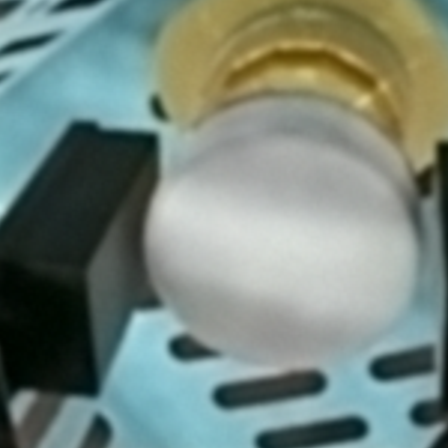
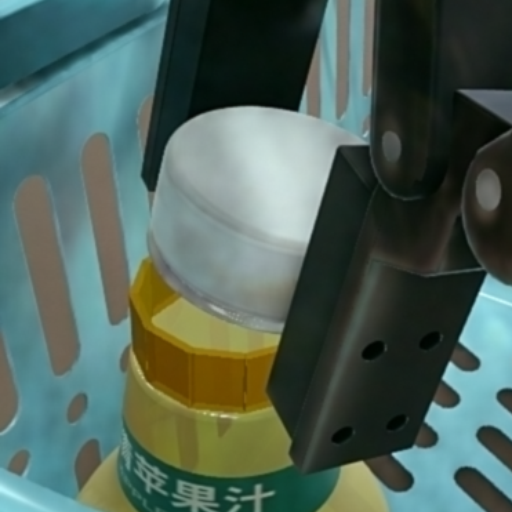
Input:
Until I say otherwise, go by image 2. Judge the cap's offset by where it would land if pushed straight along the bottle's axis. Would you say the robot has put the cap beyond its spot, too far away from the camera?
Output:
Yes

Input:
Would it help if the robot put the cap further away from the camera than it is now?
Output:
No

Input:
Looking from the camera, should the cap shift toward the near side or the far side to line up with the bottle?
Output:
Near side

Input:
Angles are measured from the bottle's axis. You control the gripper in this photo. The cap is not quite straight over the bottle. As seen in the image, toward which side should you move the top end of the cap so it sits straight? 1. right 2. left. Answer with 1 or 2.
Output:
2

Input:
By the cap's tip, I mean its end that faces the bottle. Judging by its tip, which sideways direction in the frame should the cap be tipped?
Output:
Right

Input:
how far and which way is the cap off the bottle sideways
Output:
5 mm right

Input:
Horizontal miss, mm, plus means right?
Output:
5 mm

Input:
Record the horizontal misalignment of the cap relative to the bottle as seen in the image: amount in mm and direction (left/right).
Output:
5 mm right
